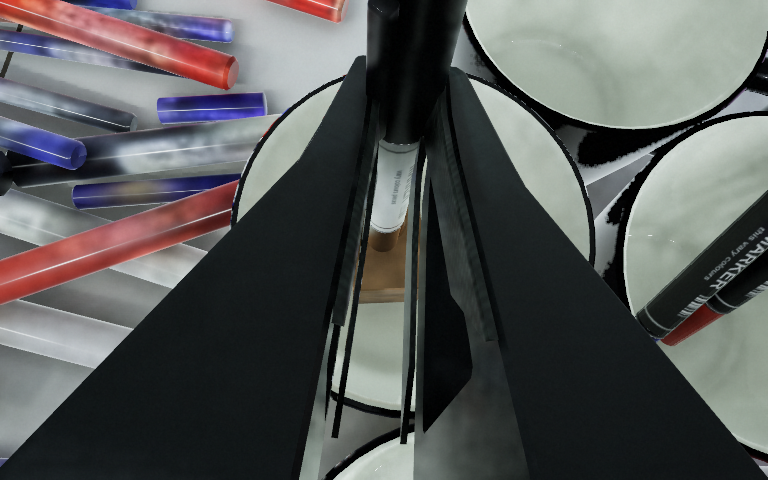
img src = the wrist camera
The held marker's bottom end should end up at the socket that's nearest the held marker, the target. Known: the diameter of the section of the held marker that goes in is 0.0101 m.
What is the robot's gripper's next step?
Move the held marker 1.2 mm right and 6.7 mm up in the image. Then push it straight in.

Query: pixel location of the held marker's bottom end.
(382, 237)

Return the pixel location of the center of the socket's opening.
(385, 220)

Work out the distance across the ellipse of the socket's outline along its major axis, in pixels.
39

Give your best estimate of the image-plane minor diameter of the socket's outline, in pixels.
38

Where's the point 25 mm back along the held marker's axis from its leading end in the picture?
(385, 217)

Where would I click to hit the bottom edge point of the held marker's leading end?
(382, 252)

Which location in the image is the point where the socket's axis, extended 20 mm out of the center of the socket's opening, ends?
(388, 203)

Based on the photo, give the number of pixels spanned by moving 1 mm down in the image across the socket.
2.8

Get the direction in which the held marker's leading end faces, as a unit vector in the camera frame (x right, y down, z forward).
[-0.04, 0.24, 0.97]

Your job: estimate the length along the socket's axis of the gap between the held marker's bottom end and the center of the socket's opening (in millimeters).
2.7

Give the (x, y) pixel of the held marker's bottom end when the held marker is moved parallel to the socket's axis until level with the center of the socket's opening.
(382, 239)

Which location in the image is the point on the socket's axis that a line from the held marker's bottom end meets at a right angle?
(386, 218)

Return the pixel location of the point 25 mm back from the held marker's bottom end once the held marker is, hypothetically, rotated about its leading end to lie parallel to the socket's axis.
(385, 217)
